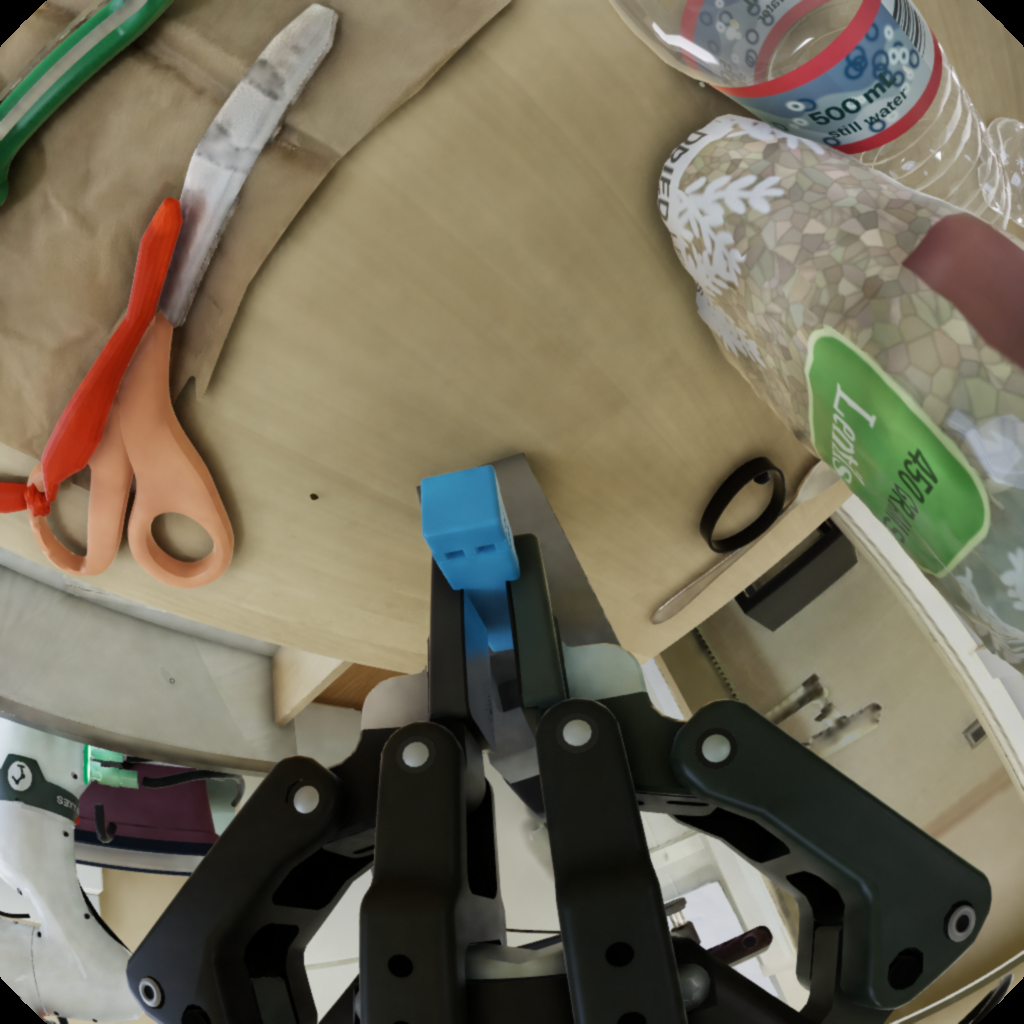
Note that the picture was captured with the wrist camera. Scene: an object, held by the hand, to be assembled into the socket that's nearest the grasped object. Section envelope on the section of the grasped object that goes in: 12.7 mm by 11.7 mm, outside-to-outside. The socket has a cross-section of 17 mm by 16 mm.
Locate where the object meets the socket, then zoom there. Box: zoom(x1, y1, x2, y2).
zoom(410, 500, 690, 780)
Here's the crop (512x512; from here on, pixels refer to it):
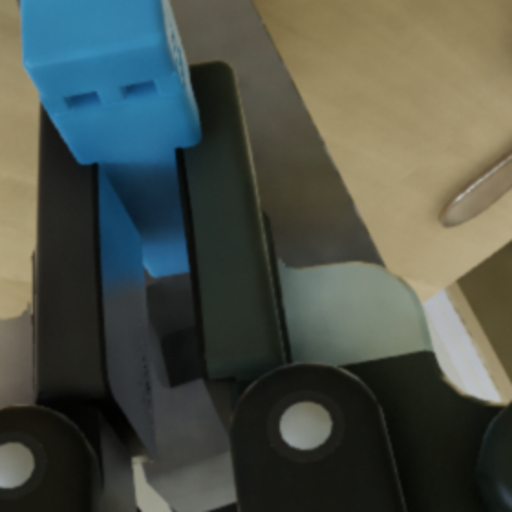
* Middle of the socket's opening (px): [203, 320]
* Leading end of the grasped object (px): [190, 236]
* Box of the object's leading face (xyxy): [142, 191, 240, 281]
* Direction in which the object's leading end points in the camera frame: [0.14, 0.53, 0.84]
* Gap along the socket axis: 3.3 mm
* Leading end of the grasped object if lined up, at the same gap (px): [200, 311]
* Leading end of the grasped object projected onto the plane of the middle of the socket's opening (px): [193, 246]

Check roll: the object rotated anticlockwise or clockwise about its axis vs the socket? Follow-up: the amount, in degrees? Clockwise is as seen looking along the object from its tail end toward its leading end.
Clockwise, 10 degrees

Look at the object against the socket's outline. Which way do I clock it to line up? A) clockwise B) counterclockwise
B

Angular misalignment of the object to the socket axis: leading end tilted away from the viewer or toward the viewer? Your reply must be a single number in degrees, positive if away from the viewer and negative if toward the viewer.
9

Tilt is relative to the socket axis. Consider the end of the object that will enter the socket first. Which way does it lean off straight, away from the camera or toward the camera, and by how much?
Away from the camera, 9°

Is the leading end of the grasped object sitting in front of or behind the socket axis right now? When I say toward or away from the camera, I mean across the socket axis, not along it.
Behind
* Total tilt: 9 degrees
